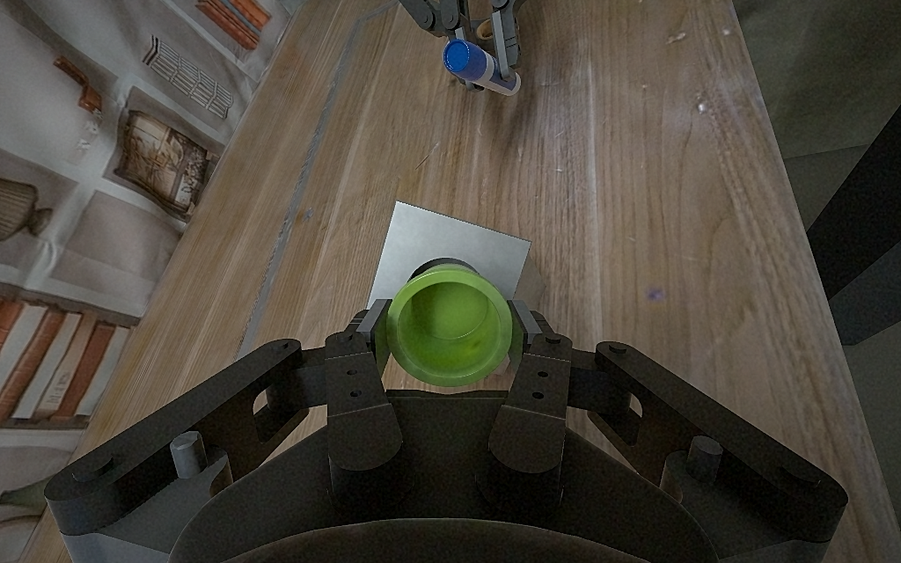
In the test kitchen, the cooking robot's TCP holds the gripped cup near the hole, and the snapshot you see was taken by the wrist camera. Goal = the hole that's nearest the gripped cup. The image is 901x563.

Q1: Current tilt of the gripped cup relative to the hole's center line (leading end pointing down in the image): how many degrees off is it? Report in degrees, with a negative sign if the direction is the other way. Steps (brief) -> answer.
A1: Leading end at (449, 302)
30 mm back along its center line: (449, 327)
If it were straight, that would be at (451, 315)
The difference has a component of 11.6 px down in the image
At about 2.36 px/mm, that's 11.6 / 2.36 = 4.9 mm
Its back end leans asin(4.9 / 30) = 9° that way, so its leading end points up in the image
Final answer: -9
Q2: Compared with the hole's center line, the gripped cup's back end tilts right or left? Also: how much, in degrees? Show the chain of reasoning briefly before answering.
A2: Leading end at (449, 302)
30 mm back along its center line: (449, 327)
If it were straight, that would be at (451, 315)
The difference has a component of 1.6 px left
At about 2.41 px/mm, that's 1.6 / 2.41 = 0.7 mm
Its back end leans asin(0.7 / 30) = 1° that way, so its leading end points right
Final answer: Left, 1°
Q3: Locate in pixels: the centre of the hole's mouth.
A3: (445, 300)
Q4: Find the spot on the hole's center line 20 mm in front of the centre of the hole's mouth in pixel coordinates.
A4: (446, 307)
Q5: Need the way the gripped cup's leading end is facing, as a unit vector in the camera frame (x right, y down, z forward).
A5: [0.00, -0.28, 0.96]
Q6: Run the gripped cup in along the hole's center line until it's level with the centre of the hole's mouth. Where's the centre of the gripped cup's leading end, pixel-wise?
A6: (449, 300)
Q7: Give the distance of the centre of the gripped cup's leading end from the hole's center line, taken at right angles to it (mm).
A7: 1.8 mm
